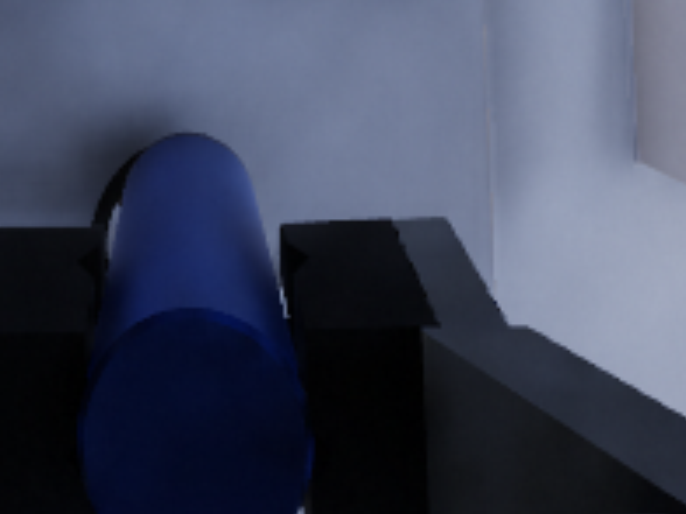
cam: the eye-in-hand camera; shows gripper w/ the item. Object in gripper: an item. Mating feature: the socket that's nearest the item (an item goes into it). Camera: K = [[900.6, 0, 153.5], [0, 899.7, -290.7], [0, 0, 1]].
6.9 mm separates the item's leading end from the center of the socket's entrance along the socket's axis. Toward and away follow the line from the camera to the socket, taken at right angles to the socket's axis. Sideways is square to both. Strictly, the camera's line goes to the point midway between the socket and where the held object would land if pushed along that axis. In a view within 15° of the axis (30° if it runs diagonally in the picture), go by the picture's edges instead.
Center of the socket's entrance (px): (168, 228)
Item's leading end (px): (188, 202)
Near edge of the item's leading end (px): (147, 146)
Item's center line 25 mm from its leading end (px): (191, 287)
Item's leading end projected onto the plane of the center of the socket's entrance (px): (164, 177)
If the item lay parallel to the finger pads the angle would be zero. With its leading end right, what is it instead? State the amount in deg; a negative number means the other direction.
0
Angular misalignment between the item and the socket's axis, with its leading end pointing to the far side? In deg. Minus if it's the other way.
+26
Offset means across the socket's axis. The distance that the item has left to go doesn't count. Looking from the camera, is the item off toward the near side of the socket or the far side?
Near side
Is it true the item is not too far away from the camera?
Yes
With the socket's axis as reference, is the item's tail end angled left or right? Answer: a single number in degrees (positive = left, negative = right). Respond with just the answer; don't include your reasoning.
+13
